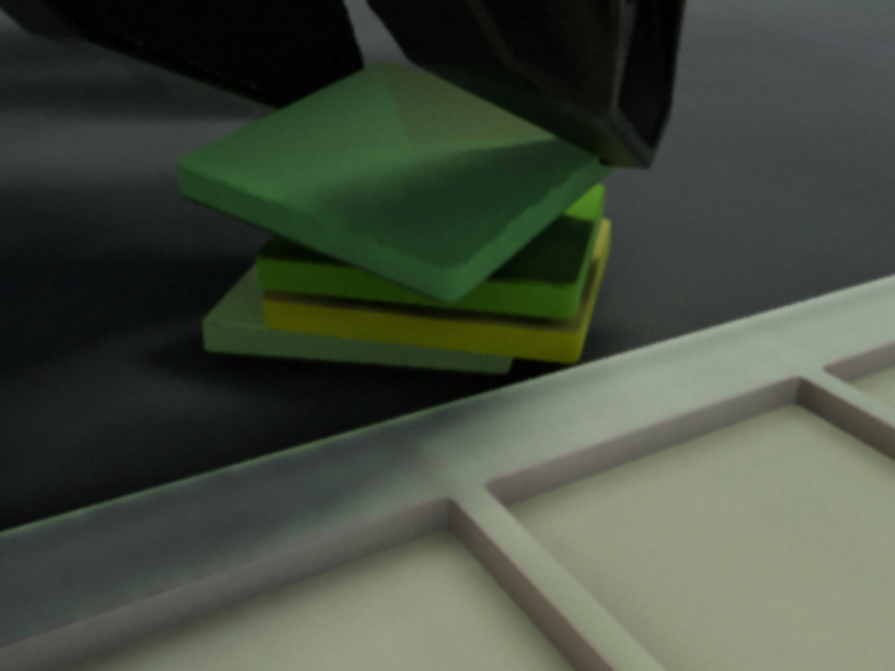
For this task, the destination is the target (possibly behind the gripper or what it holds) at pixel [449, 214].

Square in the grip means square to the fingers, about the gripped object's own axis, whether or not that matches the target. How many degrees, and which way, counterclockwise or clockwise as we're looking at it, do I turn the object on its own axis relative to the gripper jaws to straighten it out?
2.1 degrees clockwise
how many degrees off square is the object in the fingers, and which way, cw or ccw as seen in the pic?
2.1° ccw
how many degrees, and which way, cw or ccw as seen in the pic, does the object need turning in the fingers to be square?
2.1° cw
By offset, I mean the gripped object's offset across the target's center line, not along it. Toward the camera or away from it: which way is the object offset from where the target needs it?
Toward
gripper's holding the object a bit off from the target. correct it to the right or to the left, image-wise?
to the right
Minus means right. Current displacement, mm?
3.4 mm
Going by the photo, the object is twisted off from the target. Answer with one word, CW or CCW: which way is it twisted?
CW
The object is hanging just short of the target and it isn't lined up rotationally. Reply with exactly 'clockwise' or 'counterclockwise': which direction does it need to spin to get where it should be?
counterclockwise
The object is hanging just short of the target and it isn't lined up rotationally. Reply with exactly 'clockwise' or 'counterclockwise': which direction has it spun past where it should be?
clockwise
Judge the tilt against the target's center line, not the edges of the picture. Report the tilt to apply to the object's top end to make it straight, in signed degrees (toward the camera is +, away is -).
-11.4°
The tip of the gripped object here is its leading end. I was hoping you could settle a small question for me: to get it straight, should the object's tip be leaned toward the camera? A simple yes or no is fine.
Yes
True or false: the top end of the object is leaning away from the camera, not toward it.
False
